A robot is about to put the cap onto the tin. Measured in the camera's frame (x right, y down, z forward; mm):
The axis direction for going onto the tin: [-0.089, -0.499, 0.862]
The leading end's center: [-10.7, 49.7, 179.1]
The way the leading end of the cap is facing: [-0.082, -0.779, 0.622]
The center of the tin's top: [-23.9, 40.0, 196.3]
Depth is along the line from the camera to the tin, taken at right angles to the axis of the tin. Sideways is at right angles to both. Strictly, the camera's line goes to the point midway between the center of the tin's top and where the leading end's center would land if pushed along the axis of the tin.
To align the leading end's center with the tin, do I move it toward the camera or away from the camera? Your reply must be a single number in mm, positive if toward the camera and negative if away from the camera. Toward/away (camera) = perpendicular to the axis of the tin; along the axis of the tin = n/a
-0.6
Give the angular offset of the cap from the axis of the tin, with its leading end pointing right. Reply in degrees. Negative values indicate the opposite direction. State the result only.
-1
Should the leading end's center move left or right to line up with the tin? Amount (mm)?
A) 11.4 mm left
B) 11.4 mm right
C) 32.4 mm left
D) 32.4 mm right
A
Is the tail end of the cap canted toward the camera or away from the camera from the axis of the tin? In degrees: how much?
21° away
